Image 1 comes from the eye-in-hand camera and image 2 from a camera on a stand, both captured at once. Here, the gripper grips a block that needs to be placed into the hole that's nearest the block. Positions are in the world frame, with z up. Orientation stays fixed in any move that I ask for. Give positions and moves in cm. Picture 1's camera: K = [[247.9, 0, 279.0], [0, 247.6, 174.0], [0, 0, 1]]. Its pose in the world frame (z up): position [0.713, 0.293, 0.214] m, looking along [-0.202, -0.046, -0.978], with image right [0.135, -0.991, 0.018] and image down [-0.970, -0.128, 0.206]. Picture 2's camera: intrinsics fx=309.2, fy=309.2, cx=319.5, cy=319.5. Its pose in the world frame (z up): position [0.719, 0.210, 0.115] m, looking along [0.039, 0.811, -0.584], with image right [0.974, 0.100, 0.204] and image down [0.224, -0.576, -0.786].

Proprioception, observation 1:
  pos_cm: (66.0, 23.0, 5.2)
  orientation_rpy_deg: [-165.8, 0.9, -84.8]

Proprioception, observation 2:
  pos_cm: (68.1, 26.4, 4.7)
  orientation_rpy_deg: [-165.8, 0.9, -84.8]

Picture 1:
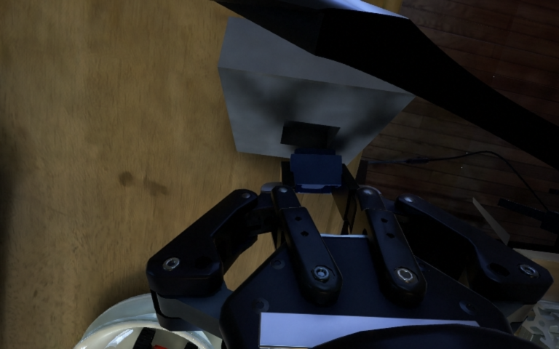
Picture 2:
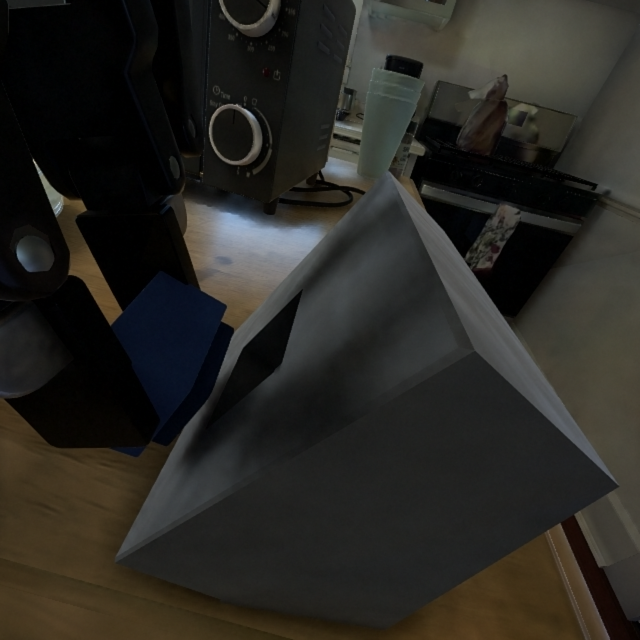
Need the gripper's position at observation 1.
(66.0, 23.0, 5.2)
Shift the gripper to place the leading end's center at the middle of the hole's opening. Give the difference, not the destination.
(1.2, 0.7, 0.9)
